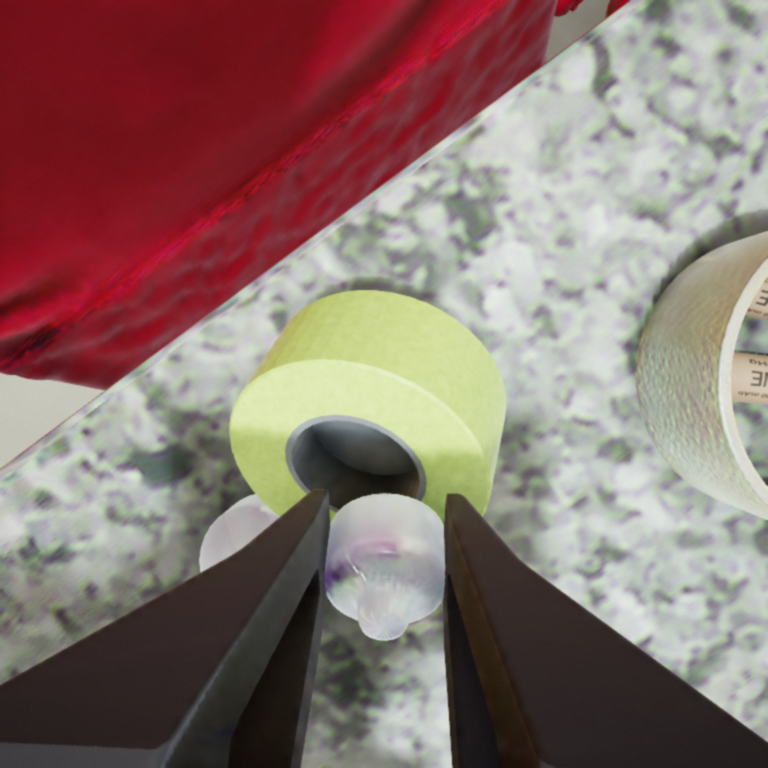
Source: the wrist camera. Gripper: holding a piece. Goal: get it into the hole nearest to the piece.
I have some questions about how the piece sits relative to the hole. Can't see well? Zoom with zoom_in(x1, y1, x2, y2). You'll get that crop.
zoom_in(280, 270, 690, 680)
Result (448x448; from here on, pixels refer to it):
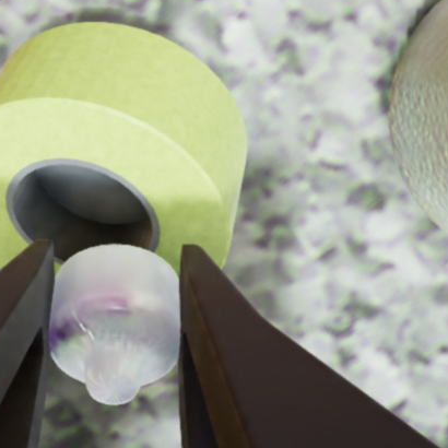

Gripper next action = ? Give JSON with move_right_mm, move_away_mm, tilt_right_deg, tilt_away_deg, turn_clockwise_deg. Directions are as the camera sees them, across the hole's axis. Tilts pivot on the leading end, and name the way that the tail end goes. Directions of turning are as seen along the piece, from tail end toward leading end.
{"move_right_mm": -10.4, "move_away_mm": -0.5, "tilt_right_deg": -11, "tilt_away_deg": 7, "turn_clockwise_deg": 0}
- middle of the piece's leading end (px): [117, 288]
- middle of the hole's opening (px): [81, 219]
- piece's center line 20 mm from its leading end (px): [112, 386]
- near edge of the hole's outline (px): [97, 170]
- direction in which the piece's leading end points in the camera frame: [0.04, -0.57, 0.82]
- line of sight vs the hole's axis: 49°
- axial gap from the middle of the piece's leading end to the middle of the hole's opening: 11.6 mm
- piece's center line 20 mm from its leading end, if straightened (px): [84, 388]
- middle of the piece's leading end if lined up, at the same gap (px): [62, 266]
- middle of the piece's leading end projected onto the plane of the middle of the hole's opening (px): [132, 240]
